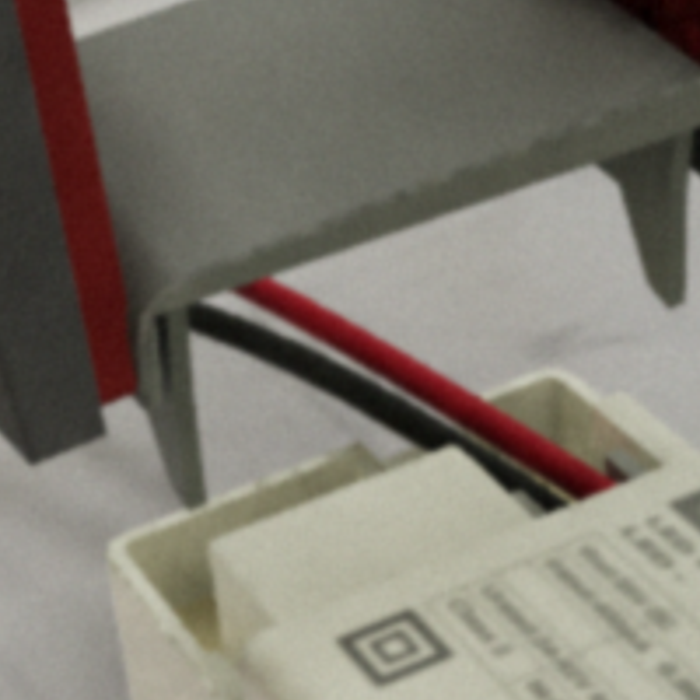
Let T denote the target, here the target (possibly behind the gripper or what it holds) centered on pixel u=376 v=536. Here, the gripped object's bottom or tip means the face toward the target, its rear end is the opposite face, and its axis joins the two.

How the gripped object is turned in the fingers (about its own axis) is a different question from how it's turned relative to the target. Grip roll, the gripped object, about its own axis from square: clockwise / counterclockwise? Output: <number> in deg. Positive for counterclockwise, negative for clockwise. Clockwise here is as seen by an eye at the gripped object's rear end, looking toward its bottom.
1
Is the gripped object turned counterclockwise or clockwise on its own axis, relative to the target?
Counterclockwise
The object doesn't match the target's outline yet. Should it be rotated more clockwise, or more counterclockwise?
It should be rotated more clockwise.
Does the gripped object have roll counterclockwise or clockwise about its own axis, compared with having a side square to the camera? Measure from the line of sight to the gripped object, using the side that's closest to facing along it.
Counterclockwise
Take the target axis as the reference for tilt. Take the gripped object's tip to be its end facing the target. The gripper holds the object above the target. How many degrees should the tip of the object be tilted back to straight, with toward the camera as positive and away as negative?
+7°
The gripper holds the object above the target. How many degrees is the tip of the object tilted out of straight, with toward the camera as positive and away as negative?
-7°
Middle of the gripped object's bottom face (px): [350, 307]
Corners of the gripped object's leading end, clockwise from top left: [25, 312], [488, 134], [685, 302], [187, 511]
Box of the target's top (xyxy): [200, 439, 556, 643]
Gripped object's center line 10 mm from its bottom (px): [347, 181]
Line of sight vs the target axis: 52 degrees
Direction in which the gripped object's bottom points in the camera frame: [0.09, 0.77, 0.64]
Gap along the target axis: 18.2 mm
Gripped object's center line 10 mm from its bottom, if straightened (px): [336, 171]
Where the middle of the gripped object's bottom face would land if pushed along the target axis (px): [374, 532]
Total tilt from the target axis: 8 degrees
